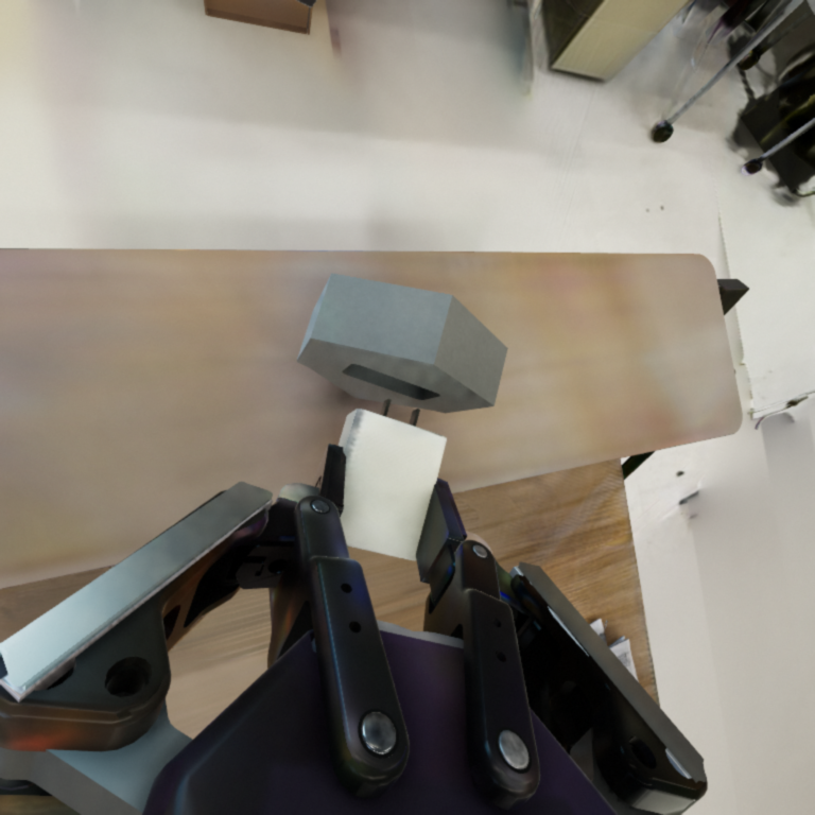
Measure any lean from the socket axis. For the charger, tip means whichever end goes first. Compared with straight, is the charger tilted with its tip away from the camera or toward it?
It's tilted with its tip away from the camera.
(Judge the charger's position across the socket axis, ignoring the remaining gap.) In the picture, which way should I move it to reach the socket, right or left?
left
